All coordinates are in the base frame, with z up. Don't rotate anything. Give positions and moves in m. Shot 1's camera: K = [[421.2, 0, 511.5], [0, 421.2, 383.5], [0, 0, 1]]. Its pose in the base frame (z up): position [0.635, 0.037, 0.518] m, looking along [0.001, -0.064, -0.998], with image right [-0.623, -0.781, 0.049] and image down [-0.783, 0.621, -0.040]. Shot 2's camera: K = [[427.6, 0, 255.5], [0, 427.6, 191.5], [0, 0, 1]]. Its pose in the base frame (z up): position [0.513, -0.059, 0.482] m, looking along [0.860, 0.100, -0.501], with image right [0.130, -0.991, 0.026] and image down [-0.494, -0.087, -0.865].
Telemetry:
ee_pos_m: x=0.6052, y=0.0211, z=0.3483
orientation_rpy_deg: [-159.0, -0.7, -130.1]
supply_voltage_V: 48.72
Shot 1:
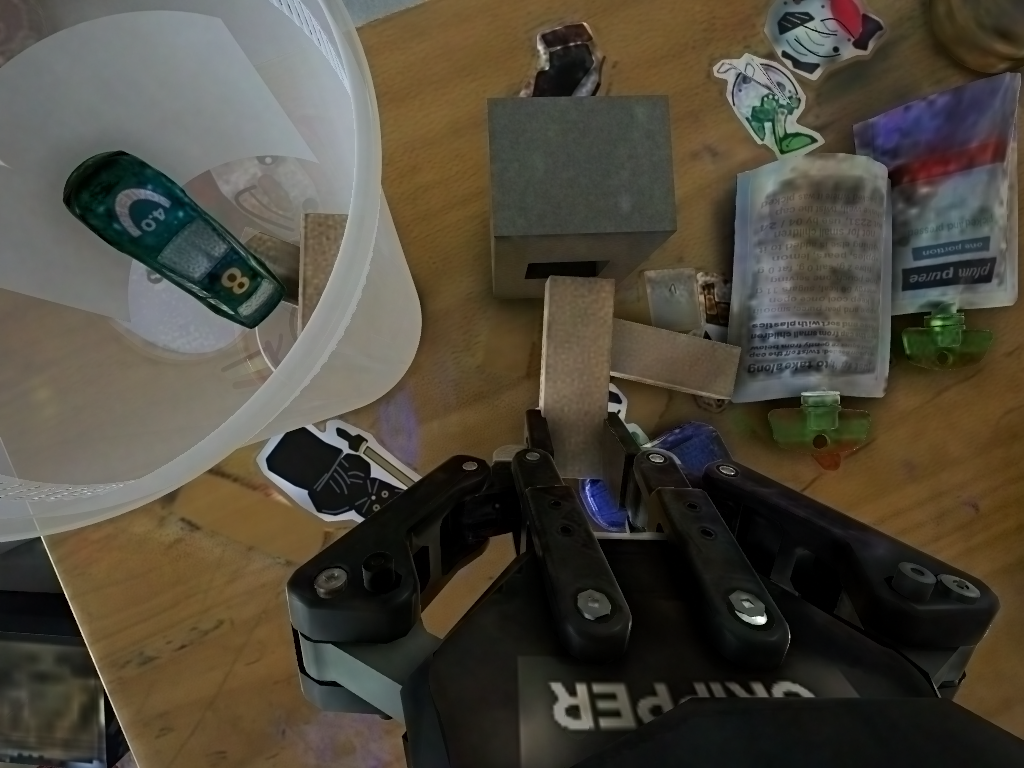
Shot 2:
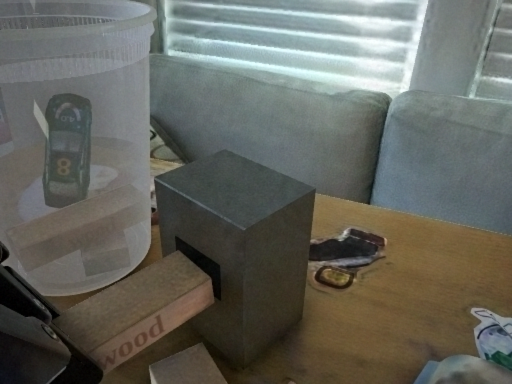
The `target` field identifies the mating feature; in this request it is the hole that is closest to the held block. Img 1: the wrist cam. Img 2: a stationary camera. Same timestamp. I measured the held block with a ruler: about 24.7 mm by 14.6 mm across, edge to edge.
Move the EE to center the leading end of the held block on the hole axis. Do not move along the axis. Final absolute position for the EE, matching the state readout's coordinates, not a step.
x=0.6081, y=0.0251, z=0.3470
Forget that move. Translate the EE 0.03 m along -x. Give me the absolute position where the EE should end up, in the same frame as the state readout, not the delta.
x=0.5752, y=0.0211, z=0.3483
